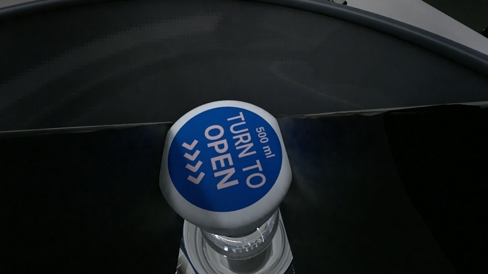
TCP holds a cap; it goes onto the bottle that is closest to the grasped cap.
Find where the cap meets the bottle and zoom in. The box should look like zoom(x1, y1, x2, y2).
zoom(150, 104, 320, 274)
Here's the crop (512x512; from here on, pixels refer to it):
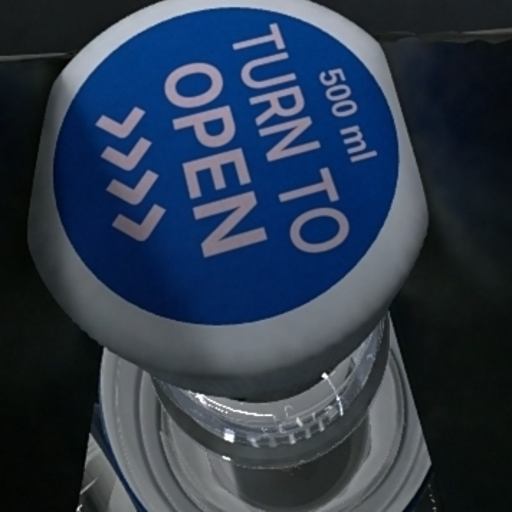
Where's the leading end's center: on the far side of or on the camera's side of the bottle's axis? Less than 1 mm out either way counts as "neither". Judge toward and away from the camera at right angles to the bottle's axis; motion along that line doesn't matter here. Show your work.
Leading end at [242, 216], bottle at [260, 289]
Gap along the axis ≈ 10.2 mm
Pushed straight on, it lands at [250, 248]
Its miss has a component of 41.6 px away from the camera
Scale that way ≈ 9.22 px/mm
Offset = 41.6 / 9.22 = 4.5 mm
Answer: far side
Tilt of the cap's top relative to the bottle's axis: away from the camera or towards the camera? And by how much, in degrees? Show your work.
If it were straight, the cap would be seen about 21° from end-on
It's seen about 18° from end-on
Its top leans 21 - 18 = 3° towards the camera, so its leading end points away from the camera
Answer: towards, 3°
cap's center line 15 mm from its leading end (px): [228, 153]
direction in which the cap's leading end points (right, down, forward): [0.01, 0.48, 0.88]
